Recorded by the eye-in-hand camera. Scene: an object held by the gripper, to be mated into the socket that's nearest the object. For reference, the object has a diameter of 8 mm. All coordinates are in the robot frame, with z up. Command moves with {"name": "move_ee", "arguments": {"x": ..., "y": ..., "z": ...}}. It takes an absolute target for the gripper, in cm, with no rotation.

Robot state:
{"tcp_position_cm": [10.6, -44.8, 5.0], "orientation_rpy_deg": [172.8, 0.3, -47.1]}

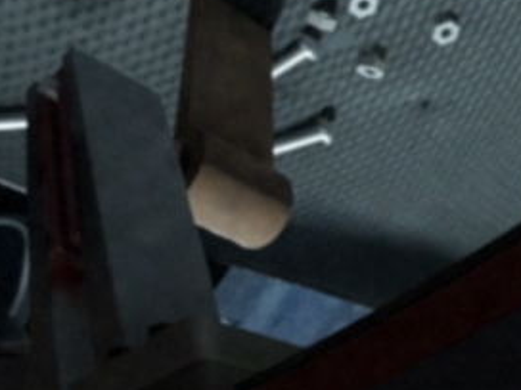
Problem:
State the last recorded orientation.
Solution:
[172.8, 0.3, -47.1]
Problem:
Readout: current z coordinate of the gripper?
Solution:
5.0 cm
